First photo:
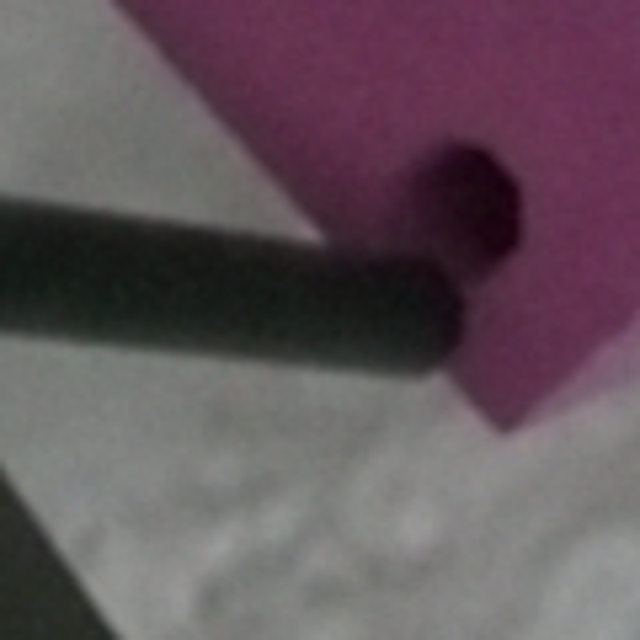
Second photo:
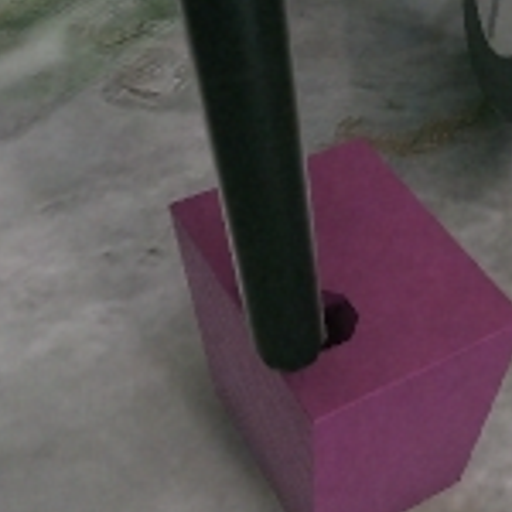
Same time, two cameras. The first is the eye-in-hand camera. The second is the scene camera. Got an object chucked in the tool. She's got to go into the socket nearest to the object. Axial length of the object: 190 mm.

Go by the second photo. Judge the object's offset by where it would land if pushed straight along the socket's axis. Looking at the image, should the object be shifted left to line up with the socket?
No
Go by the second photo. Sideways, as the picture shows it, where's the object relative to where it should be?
Too far left
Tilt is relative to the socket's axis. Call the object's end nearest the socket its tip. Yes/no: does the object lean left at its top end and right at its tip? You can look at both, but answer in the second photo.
yes
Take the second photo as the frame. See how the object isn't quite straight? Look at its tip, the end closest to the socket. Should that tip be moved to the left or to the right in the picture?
Left
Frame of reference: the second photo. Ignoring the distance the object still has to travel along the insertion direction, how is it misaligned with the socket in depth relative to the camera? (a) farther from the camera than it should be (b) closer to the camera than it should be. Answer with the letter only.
b
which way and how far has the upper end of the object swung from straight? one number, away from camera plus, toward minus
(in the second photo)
+13°
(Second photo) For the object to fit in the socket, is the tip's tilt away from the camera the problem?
No
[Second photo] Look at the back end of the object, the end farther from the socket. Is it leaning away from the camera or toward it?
Away
